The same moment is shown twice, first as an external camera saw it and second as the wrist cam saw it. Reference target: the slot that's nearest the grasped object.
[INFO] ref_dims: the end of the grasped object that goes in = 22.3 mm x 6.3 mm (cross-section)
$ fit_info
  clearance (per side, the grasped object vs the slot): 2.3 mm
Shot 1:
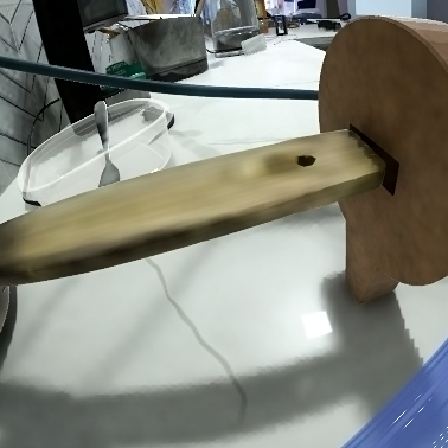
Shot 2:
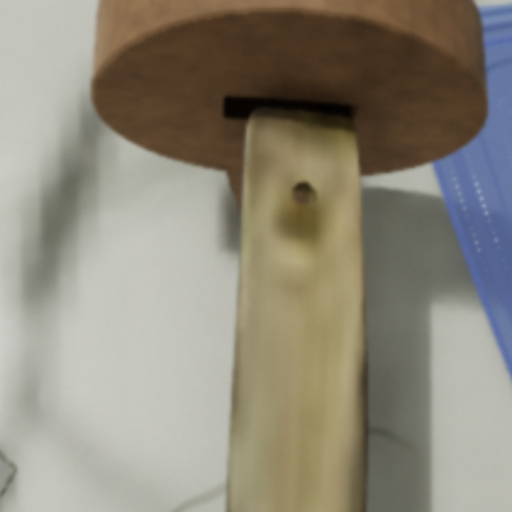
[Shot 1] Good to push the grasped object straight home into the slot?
Not yet. Turn the grasped object 5° counterclockwise, as seen from its rear end. Move the grasped object 3.3 mm away from the camera. Then guide it straight in.
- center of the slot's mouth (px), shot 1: [370, 156]
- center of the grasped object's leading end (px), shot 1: [369, 154]
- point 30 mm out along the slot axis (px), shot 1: [273, 180]
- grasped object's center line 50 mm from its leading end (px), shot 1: [189, 195]
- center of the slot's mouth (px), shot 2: [289, 110]
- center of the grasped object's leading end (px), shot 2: [302, 115]
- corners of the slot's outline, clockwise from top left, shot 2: [223, 95], [359, 105], [351, 127], [223, 118]
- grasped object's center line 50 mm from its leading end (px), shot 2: [292, 342]
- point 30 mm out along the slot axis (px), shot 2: [287, 240]
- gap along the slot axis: 2.1 mm
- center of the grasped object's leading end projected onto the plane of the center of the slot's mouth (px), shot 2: [302, 107]
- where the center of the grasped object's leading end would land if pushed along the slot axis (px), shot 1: [375, 153]
